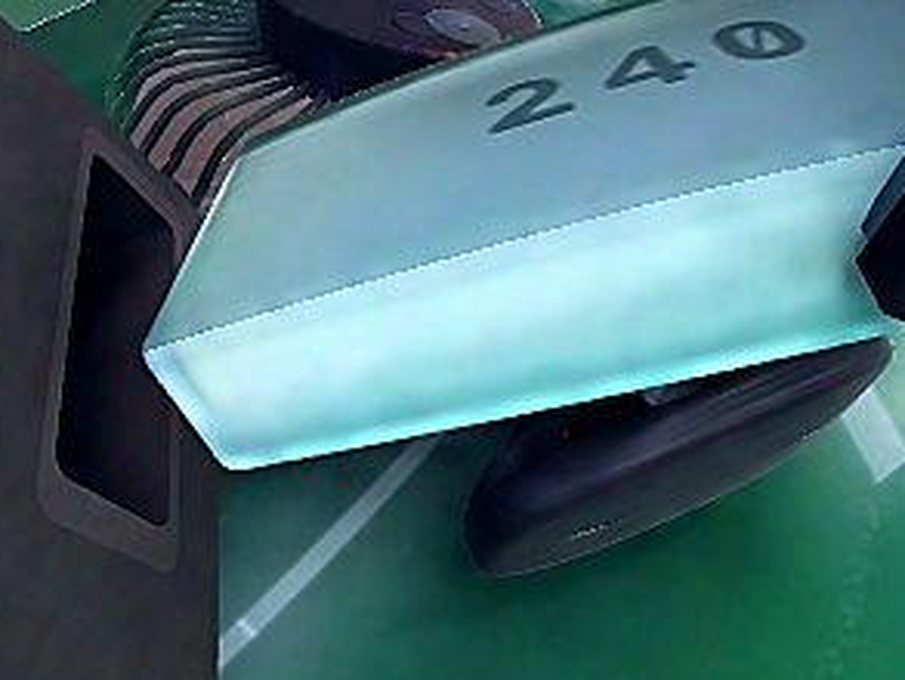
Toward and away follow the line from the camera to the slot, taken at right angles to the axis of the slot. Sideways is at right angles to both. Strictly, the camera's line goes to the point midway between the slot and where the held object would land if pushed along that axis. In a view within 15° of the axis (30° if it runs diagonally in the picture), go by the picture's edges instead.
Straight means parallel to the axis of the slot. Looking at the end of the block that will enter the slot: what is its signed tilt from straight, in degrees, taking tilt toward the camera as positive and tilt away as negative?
-4°
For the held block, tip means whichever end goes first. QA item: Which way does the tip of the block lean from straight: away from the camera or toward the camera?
The tip leans 4° away from the camera.
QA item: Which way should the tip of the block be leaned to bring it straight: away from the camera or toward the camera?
The tip should be leaned 4° toward the camera.
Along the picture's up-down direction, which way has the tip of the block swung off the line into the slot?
Upward
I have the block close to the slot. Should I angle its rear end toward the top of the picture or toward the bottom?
Top
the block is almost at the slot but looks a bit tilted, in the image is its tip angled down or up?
its tip is angled up.
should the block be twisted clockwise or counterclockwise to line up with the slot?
counterclockwise
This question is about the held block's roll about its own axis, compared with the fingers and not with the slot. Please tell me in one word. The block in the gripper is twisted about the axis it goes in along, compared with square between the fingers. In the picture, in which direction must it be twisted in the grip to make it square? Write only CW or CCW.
CCW
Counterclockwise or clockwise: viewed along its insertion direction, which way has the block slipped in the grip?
It has slipped clockwise in the grip.
